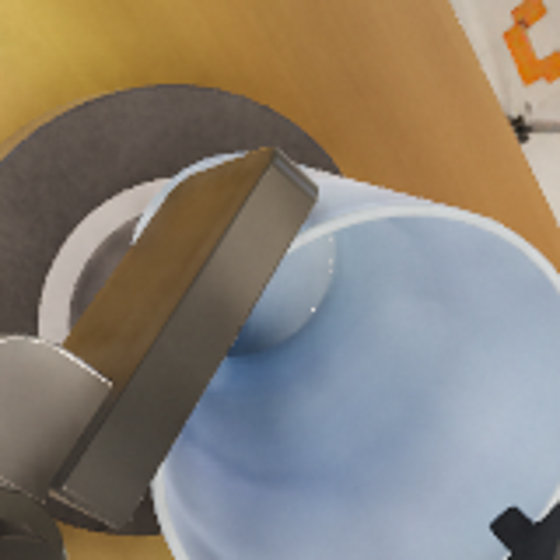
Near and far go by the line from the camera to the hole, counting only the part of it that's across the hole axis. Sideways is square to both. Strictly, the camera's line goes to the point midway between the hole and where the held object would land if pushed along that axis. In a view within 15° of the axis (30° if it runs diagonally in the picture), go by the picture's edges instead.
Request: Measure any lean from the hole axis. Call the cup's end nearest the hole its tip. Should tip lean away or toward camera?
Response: toward
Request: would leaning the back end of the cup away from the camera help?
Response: yes
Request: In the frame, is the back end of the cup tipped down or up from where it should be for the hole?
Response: down
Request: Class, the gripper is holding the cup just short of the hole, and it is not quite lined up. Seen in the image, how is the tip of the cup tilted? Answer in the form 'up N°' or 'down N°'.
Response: up 9°
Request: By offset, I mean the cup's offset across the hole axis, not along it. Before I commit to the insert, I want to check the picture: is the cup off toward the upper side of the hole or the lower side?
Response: It's off toward the upper side in the picture.
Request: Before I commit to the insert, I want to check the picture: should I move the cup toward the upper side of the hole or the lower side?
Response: Move it toward the lower side in the picture.
